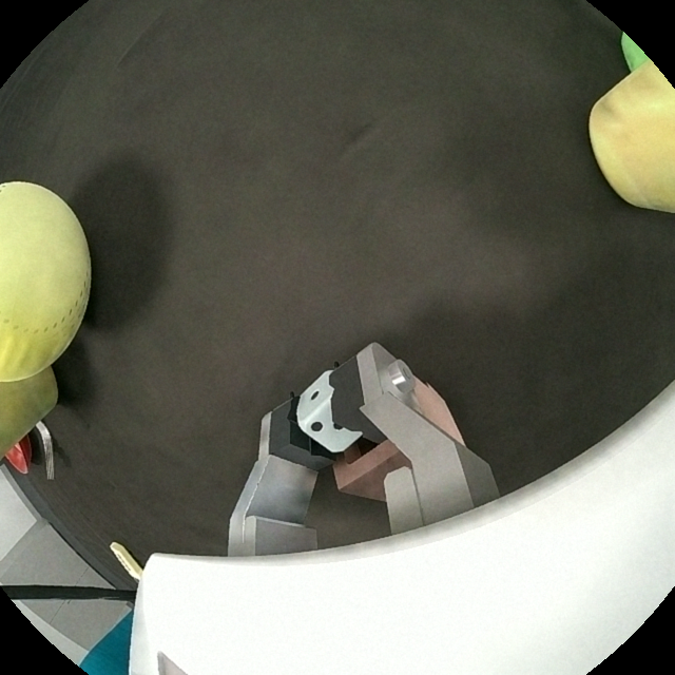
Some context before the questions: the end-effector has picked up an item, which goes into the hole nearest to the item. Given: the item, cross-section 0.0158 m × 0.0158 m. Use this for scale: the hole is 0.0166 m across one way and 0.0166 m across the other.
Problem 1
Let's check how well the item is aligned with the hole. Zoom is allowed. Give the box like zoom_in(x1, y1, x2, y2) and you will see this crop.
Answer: zoom_in(320, 400, 440, 520)
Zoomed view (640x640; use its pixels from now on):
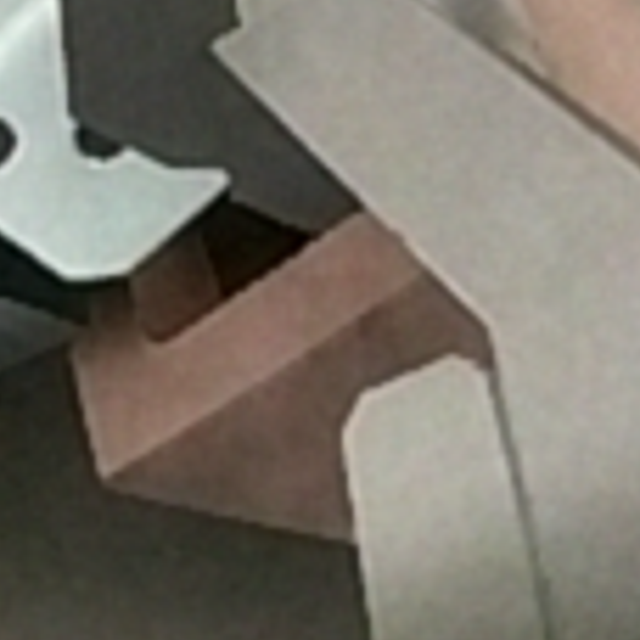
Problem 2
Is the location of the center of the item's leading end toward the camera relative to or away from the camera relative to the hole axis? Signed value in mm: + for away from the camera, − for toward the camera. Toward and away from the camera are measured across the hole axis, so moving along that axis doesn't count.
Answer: -0.5
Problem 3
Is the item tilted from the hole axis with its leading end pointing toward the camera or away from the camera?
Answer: Toward
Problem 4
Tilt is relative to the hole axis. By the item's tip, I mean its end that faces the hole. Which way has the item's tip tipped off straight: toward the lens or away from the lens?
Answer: Toward the lens, by 10°.
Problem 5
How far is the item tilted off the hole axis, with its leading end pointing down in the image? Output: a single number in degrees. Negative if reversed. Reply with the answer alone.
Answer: 10
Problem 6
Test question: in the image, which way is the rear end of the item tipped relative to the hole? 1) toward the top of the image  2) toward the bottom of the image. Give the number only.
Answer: 1
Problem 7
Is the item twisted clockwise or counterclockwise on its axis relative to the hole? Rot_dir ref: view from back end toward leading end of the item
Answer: Counterclockwise
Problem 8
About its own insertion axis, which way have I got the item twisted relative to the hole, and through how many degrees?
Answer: Counterclockwise, through 12 degrees.
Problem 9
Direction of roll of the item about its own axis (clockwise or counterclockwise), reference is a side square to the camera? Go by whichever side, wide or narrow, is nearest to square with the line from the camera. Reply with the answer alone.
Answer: Clockwise
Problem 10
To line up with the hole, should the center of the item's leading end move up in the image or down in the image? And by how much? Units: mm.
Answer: Down, 0.4 mm
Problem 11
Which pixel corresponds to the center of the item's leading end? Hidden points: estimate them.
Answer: (171,137)
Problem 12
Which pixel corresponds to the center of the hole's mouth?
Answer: (218,167)
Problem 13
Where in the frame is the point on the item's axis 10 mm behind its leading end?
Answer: (49,37)
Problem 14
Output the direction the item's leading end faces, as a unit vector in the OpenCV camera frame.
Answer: [0.67, 0.66, 0.32]
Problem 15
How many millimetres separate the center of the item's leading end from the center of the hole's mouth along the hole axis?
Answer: 5.0 mm
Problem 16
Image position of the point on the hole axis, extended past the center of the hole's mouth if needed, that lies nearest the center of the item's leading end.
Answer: (163,140)
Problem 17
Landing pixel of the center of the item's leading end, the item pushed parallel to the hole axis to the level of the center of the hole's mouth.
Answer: (226,164)
